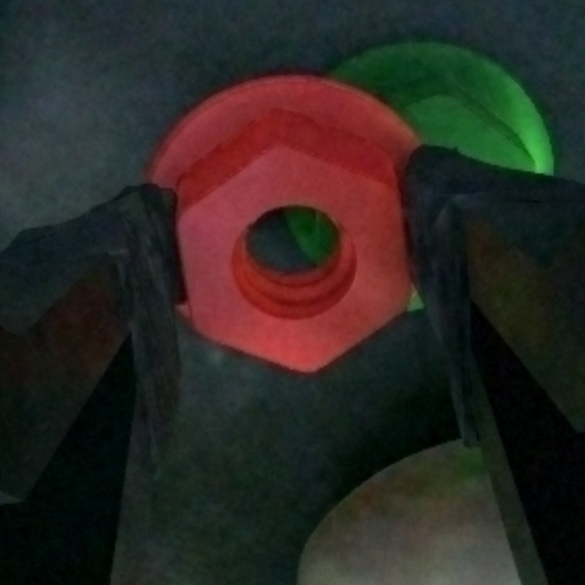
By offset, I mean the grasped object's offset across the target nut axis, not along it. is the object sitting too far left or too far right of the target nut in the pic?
too far left

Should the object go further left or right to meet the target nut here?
right

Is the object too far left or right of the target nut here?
left

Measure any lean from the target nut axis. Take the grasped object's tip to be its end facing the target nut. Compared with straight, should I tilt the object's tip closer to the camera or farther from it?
Farther from the camera.
